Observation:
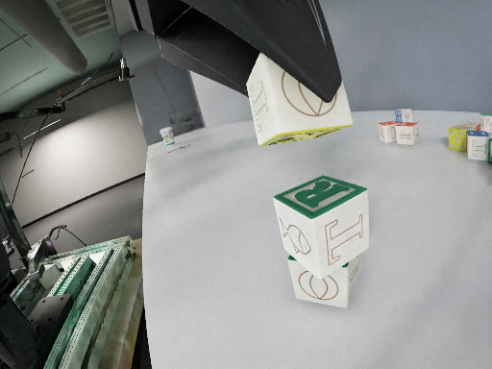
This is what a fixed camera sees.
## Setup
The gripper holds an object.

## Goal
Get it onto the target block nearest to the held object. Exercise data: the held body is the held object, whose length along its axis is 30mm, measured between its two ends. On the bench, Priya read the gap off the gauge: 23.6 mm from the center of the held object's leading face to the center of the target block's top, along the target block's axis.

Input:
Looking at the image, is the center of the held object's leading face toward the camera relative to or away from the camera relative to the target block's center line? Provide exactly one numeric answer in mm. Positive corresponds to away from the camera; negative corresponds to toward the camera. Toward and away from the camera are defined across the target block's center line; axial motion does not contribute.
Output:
1.0
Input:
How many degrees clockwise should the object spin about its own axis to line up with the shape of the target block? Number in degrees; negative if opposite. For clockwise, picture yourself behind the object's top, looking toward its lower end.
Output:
-8
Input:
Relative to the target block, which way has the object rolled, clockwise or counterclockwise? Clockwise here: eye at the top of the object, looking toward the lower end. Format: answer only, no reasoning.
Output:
Clockwise
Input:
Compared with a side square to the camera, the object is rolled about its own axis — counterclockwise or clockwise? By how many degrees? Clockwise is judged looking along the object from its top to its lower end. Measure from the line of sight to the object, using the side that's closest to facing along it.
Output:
Counterclockwise, 25°
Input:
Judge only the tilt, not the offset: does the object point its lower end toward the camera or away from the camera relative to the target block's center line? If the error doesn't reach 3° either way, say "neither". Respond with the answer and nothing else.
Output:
Toward
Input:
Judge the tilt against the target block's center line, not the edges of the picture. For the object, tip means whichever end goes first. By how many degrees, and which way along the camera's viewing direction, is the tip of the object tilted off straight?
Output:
16° toward the camera
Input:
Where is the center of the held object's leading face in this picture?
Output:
[303, 137]
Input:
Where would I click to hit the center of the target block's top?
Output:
[318, 192]
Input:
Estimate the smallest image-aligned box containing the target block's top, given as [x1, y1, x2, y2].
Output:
[271, 173, 369, 218]
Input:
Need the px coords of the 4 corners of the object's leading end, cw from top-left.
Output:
[258, 147], [278, 135], [355, 125], [318, 138]
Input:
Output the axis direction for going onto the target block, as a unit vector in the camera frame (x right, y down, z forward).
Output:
[0.26, 0.91, 0.31]
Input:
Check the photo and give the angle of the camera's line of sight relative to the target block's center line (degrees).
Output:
66°
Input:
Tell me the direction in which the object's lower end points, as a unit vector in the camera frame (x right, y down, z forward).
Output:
[0.19, 0.98, 0.06]
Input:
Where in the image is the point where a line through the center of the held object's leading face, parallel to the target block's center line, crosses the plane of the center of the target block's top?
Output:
[313, 192]
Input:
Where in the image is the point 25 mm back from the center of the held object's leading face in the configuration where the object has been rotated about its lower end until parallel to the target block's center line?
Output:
[287, 74]
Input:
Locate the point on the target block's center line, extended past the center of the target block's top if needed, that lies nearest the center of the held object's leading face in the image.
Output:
[308, 136]
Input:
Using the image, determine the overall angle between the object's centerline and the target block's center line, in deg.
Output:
16°
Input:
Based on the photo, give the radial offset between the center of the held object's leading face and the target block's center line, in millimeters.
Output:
2.3 mm
